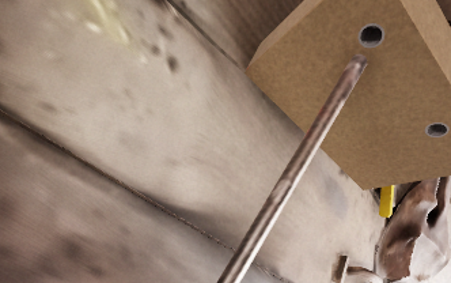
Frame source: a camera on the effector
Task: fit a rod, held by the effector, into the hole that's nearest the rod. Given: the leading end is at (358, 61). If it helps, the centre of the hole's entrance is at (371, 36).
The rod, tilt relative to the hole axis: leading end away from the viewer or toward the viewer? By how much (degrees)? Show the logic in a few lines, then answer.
Leading end at (358, 61)
50 mm back along its center line: (300, 159)
If it were straight, that would be at (317, 161)
The difference has a component of 4.5 px away from the viewer
At about 1.61 px/mm, that's 4.5 / 1.61 = 2.8 mm
Its rear end leans asin(2.8 / 50) = 3° that way, so its leading end points toward the viewer
=> 3° toward

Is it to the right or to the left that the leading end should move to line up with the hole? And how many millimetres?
0.6 mm right

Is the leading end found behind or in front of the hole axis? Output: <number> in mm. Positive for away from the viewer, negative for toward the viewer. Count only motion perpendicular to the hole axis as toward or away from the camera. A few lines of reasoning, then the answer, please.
Leading end at (358, 61), hole at (371, 36)
Gap along the axis ≈ 10.3 mm
Pushed straight in, it lands at (366, 43)
Its miss has a component of 8.6 px away from the viewer
Scale that way ≈ 2.5 px/mm
Offset = 8.6 / 2.5 = 3.4 mm
=> +3.4

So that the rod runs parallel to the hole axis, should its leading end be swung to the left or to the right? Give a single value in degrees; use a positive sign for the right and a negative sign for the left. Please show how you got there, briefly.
Leading end at (358, 61)
50 mm back along its center line: (300, 159)
If it were straight, that would be at (317, 161)
The difference has a component of 16.6 px to the left
At about 2.78 px/mm, that's 16.6 / 2.78 = 6.0 mm
Its rear end leans asin(6.0 / 50) = 7° that way, so its leading end points to the right
=> -7

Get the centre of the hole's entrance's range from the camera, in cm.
15.2 cm

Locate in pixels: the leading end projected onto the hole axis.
(363, 54)

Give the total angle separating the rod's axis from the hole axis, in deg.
8
